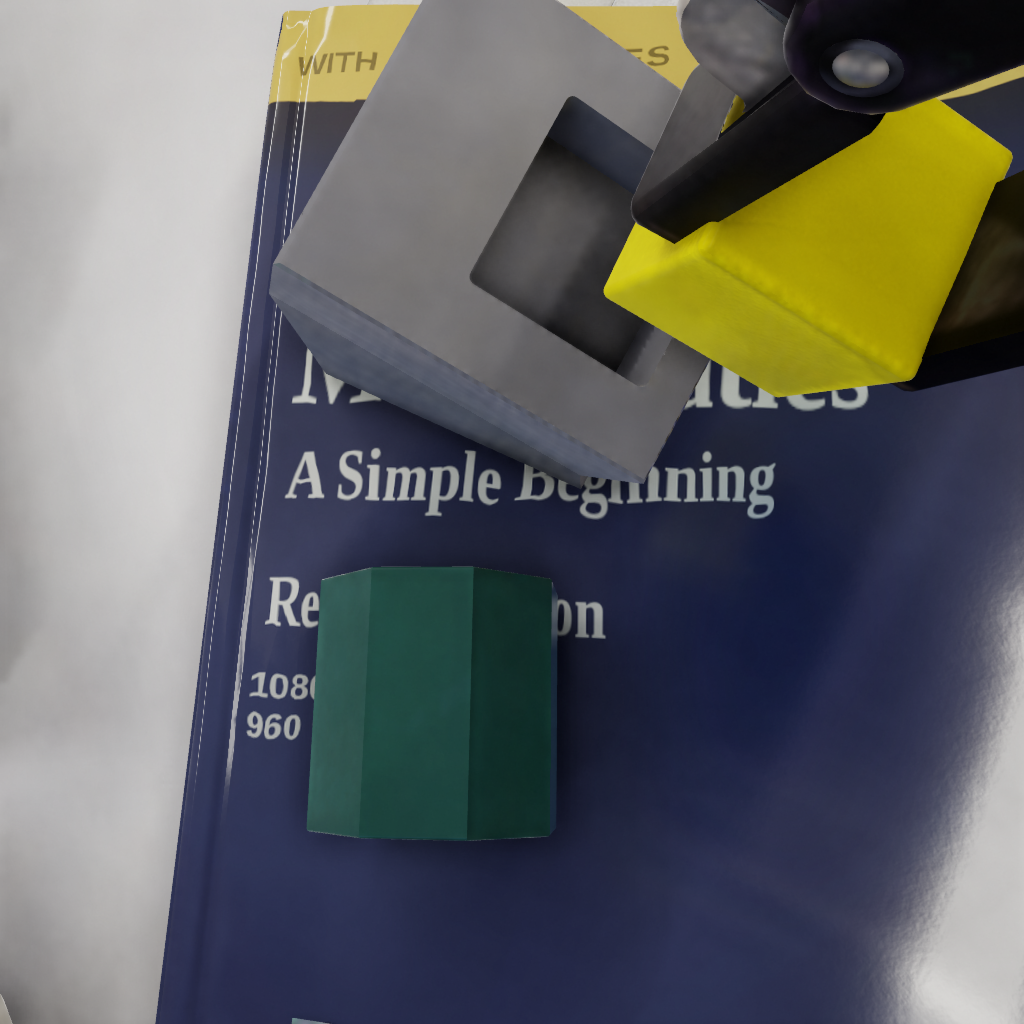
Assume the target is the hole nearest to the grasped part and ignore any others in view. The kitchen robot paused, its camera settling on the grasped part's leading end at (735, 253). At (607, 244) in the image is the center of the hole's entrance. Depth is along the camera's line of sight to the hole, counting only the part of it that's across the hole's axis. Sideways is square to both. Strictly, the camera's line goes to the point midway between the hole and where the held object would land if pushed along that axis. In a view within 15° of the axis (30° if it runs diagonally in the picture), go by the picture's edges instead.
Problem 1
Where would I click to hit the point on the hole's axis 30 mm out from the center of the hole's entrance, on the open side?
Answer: (693, 199)
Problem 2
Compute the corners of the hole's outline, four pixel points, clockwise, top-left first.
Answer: (570, 92), (740, 211), (644, 390), (466, 279)
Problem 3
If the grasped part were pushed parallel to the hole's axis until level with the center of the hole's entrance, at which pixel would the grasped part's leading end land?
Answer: (696, 267)
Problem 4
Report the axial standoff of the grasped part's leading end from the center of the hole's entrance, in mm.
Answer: 13 mm
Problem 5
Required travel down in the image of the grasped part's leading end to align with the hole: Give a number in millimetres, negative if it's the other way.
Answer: -8
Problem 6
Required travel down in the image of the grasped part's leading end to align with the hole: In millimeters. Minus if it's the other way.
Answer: -8
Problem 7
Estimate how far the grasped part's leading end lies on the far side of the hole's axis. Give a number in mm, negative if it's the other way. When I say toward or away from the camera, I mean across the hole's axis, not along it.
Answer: +12
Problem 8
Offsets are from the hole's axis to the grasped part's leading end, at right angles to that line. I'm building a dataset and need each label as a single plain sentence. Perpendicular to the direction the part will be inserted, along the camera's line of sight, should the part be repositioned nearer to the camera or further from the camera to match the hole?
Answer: It should be repositioned nearer to the camera.
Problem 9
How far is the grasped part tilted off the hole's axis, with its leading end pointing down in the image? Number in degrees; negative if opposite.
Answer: +1
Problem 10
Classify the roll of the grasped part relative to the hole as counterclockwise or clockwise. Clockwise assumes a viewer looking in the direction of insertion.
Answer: Counterclockwise
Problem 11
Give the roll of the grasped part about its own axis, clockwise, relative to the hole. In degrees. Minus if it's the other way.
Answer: -2
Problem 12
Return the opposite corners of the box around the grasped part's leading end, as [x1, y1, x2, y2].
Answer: [598, 100, 863, 400]
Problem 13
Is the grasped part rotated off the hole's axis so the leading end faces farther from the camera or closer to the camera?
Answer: Closer
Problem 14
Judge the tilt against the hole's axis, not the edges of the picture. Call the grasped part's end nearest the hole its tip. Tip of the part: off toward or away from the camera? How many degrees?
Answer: Toward, 2°
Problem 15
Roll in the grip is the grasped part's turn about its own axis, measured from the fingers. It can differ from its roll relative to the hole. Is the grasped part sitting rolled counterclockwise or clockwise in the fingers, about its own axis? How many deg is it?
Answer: Clockwise, 1 deg
